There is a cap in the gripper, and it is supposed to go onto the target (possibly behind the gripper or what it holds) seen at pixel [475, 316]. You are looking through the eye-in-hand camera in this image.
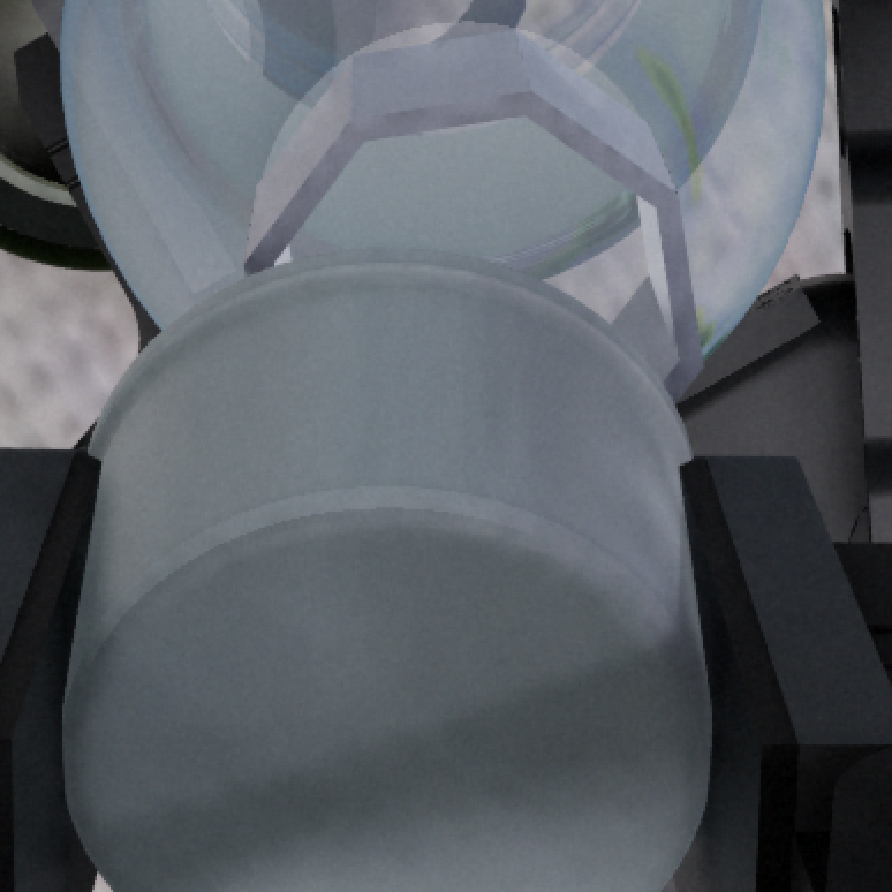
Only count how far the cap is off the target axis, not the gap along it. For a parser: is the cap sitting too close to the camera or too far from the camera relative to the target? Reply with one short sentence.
It is too far from the camera.

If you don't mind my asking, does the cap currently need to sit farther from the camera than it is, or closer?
closer

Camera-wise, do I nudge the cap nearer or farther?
nearer

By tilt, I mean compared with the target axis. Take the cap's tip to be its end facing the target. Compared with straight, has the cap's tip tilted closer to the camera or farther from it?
Closer to the camera.

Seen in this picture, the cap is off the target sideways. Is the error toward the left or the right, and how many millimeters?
Toward the left, 5.4 mm
